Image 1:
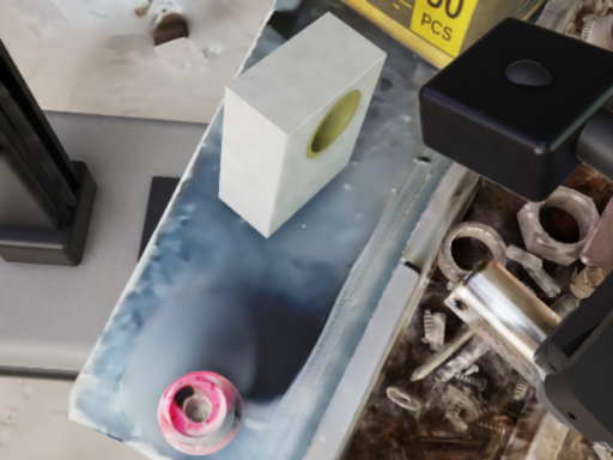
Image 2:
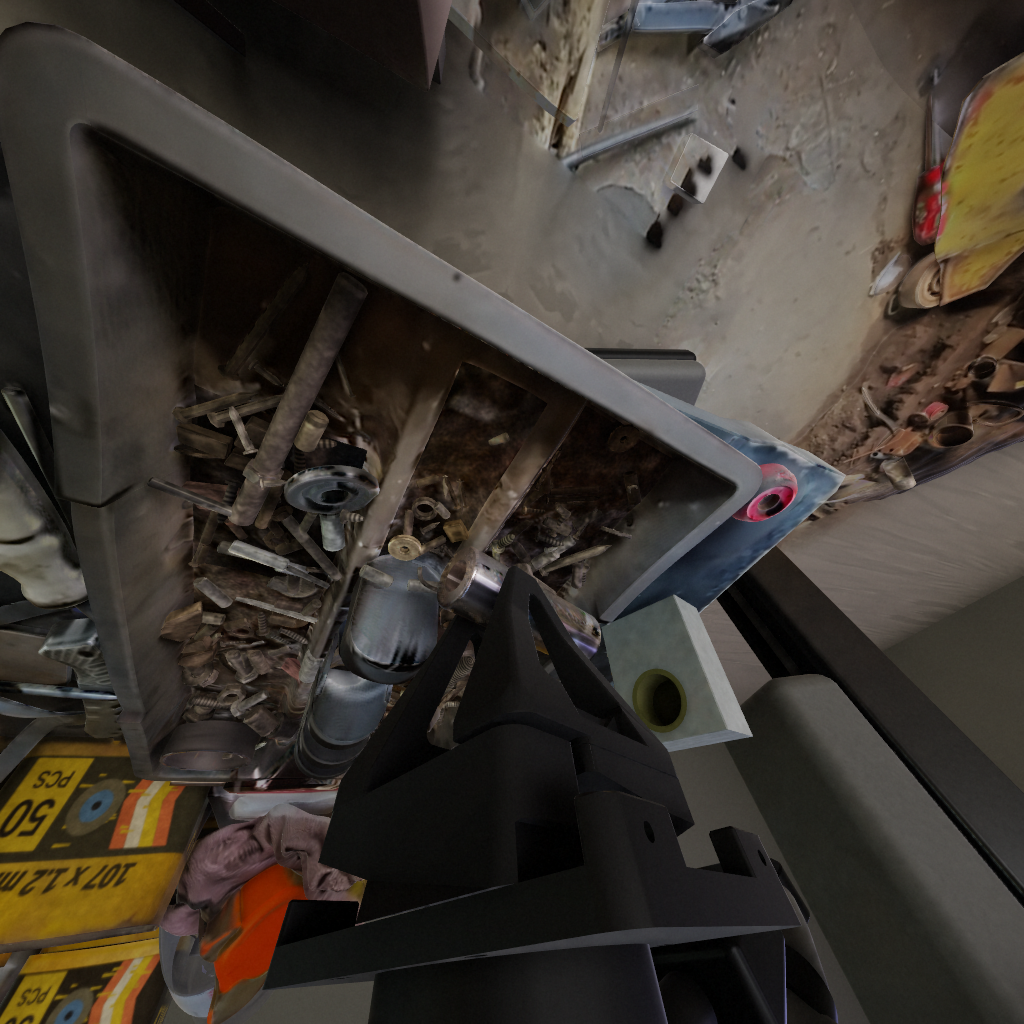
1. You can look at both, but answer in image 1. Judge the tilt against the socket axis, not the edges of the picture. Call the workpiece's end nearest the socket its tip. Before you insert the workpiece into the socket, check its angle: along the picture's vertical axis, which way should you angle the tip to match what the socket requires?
Down
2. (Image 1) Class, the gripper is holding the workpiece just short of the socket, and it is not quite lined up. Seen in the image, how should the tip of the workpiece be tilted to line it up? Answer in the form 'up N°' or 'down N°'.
down 3.2°
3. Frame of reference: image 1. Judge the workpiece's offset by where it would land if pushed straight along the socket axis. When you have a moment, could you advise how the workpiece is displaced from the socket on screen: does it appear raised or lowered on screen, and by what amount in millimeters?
Lowered, 16.4 mm
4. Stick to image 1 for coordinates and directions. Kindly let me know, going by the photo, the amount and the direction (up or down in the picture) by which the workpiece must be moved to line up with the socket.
Up, 16.4 mm
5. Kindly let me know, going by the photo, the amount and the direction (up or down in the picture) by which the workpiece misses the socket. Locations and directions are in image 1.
Down, 16.4 mm
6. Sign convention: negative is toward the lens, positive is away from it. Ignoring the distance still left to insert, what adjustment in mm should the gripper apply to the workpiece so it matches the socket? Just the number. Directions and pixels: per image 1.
-4.9
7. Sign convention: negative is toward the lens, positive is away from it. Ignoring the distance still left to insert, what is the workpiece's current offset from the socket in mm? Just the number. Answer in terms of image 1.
4.9
